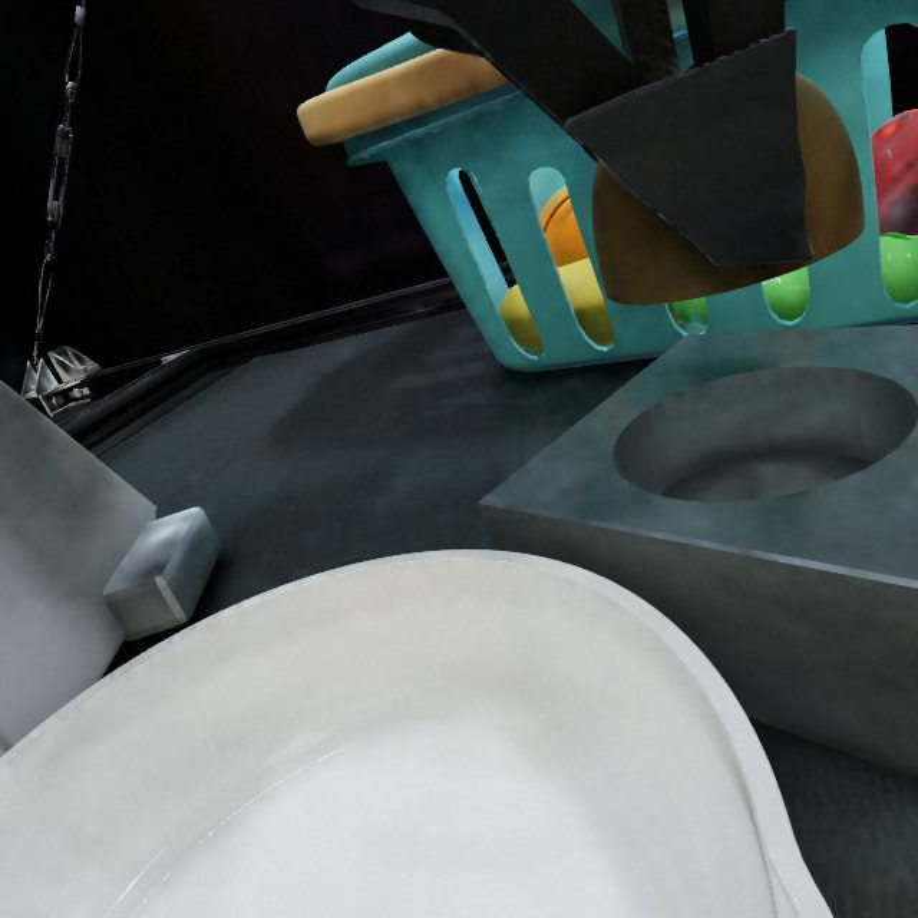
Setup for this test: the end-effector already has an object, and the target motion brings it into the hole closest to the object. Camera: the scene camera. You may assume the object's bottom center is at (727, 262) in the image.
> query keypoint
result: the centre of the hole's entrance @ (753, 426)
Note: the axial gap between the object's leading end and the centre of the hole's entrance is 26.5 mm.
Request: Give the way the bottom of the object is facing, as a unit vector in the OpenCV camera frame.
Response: [0.32, 0.87, 0.38]

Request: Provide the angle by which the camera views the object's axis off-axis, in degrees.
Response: 76°

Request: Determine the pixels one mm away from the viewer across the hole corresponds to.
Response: 2.4

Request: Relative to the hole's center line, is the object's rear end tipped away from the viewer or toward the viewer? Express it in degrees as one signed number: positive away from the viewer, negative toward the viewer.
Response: +1

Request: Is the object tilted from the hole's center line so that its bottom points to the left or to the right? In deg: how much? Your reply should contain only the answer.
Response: right, 1°

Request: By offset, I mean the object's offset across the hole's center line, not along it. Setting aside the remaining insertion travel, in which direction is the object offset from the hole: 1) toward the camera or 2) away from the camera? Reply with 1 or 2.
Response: 2

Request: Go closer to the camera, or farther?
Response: Closer.
